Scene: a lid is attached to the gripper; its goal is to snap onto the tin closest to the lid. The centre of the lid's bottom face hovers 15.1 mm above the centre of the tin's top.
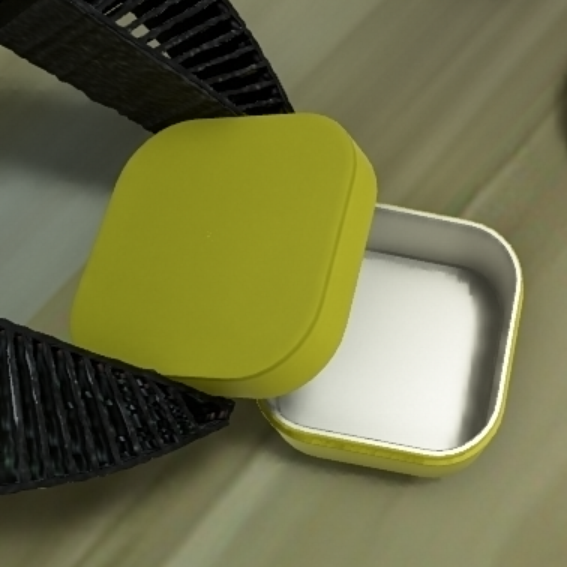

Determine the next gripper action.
Tilt the lid's rear end 20° right and 16° toward the camera, pivoting on its lower end. Move the lid 26.8 mm right and 15.9 mm toward the camera. Then slide it straight on.

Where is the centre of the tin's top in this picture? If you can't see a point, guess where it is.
(392, 322)

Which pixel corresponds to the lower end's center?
(239, 262)

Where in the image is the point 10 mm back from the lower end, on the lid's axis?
(211, 239)

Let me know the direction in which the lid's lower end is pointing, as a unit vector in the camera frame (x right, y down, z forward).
[0.32, 0.43, 0.84]

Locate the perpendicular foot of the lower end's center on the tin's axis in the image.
(391, 302)

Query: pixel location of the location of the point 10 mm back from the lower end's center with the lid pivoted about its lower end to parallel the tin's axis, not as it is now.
(231, 245)

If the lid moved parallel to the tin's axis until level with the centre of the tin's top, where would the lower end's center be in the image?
(250, 285)
